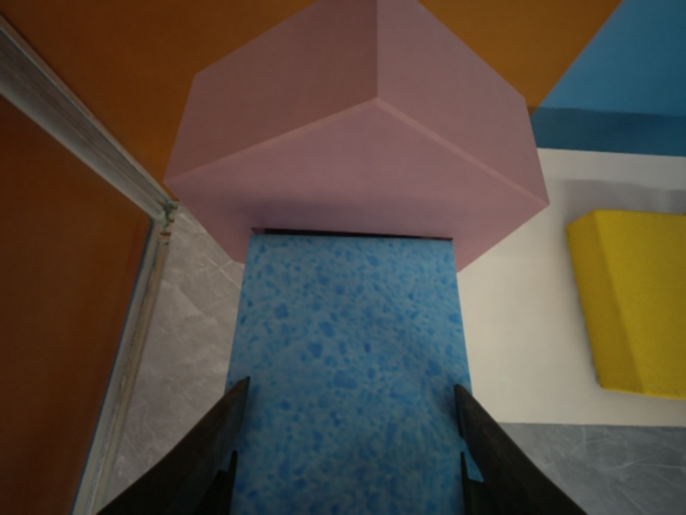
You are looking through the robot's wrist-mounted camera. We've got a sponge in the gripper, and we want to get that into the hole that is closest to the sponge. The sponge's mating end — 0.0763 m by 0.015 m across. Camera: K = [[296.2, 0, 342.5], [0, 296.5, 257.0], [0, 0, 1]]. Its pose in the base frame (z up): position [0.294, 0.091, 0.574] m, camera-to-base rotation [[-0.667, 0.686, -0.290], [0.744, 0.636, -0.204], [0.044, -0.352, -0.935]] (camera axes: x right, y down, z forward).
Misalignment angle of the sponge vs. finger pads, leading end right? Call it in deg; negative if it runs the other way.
0
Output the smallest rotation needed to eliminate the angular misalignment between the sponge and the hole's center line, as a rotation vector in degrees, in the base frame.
[-2, 3, 0]
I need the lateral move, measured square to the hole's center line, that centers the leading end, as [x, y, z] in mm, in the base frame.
[-0.5, 0.6, 0.1]
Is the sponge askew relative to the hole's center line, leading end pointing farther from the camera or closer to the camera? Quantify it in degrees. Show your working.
If it were straight, the sponge would be seen about 67° from end-on
It's seen about 63° from end-on
Its rear end leans 67 - 63 = 4° closer to the camera, so its leading end points farther from the camera
=> farther, 4°
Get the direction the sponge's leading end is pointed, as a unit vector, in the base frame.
[-0.77, -0.64, -0.06]
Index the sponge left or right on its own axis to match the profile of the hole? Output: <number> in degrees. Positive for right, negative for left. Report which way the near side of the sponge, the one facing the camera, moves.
+4
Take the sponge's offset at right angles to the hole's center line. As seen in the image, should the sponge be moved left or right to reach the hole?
Right
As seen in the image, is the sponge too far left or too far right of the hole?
Too far left
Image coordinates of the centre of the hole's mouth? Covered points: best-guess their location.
(351, 240)
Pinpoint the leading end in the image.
(349, 243)
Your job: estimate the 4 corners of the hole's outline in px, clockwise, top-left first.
(251, 226), (455, 237), (440, 253), (260, 243)
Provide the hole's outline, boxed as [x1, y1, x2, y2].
[251, 226, 455, 253]
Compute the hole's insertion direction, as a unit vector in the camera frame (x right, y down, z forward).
[0.04, -0.93, 0.35]
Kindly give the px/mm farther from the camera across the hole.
1.0
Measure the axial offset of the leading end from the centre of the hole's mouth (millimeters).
1.3 mm
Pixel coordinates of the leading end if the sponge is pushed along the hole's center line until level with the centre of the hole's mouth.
(349, 240)
